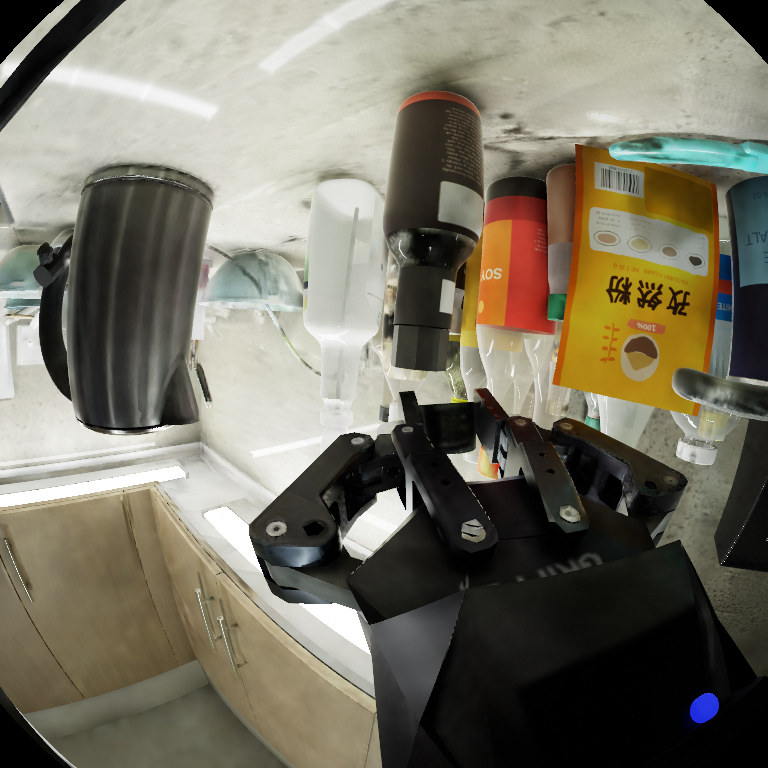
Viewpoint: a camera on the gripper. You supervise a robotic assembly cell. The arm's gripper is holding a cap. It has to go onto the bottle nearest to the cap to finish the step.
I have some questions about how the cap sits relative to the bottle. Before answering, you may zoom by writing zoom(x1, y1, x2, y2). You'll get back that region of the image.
zoom(310, 270, 510, 470)
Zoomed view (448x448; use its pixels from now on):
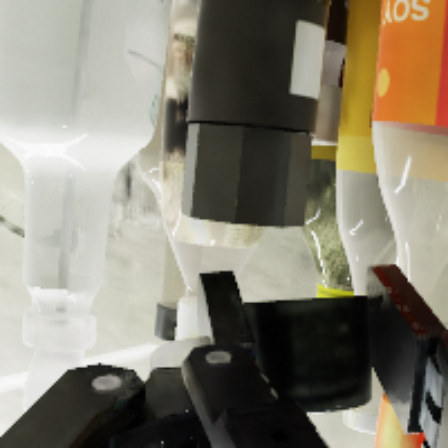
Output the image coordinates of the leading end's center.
(295, 299)
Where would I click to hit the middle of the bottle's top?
(241, 219)
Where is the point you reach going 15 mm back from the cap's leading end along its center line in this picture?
(299, 365)
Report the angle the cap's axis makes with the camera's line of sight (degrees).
89.5
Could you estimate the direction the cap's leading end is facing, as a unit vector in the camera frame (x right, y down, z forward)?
[-0.06, -1.00, 0.08]
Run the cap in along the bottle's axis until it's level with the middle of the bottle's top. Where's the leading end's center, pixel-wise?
(303, 227)
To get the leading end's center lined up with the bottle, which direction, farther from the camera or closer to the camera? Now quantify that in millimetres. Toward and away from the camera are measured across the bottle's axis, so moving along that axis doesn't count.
Can't tell exactly from this view: probably between 15.0 mm closer and 8.0 mm farther. I'd look again from closer, or from another side.
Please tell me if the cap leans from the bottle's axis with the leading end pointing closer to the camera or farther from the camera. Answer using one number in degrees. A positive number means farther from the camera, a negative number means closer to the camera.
11.2
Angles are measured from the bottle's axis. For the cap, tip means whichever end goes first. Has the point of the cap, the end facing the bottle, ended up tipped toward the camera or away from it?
Away from it
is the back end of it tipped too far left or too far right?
right
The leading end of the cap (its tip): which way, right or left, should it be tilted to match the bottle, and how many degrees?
Right, 9.6°
